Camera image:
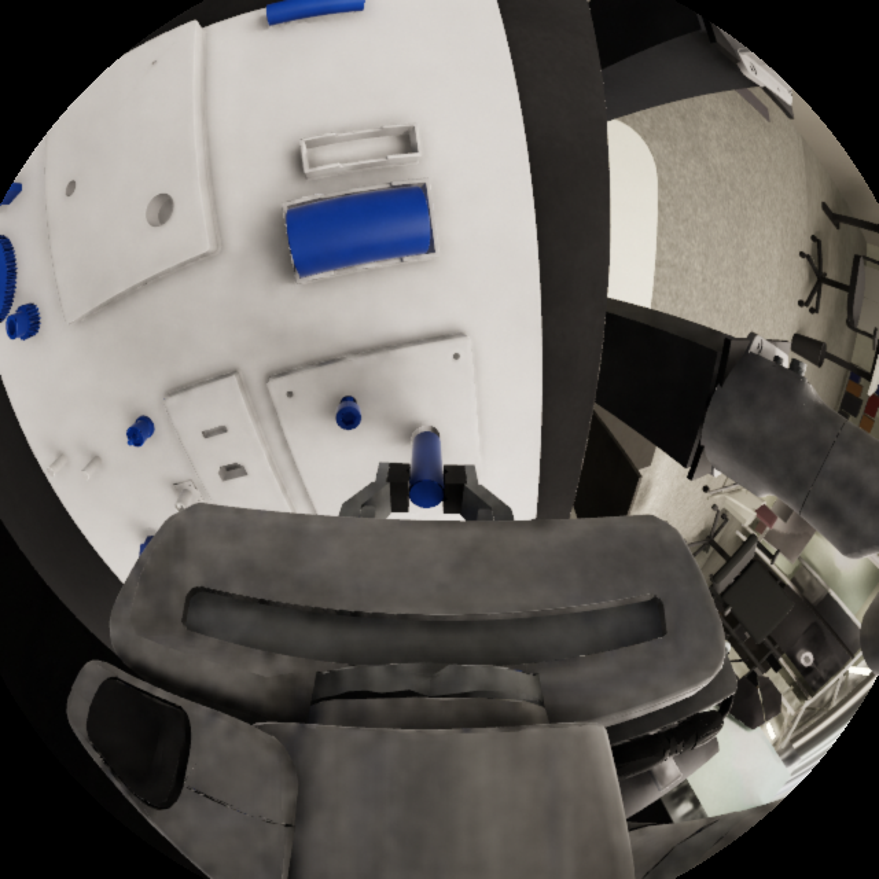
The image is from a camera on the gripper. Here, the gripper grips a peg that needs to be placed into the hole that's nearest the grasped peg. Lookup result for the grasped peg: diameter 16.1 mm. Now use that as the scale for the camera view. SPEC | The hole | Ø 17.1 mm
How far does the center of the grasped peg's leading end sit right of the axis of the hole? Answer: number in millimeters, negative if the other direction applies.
0

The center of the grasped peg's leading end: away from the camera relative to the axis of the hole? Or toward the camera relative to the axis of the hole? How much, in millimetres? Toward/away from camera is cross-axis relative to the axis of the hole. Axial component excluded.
0 mm

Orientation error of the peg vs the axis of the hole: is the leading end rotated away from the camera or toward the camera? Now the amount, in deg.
Away, 6 degrees

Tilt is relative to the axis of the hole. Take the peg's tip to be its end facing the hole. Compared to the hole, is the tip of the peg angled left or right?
Right.

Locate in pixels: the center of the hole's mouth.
(425, 438)

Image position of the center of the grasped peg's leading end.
(426, 443)

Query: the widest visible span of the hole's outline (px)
30 px

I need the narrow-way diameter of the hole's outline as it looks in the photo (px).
25 px

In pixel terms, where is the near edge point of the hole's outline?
(420, 427)

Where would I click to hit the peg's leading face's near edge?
(421, 431)

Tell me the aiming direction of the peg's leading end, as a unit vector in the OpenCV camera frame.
[-0.03, -0.46, 0.89]

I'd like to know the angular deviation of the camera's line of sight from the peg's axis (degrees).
28 degrees

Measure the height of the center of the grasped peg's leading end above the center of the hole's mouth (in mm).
5 mm

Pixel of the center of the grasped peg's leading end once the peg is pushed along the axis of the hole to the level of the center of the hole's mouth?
(425, 439)
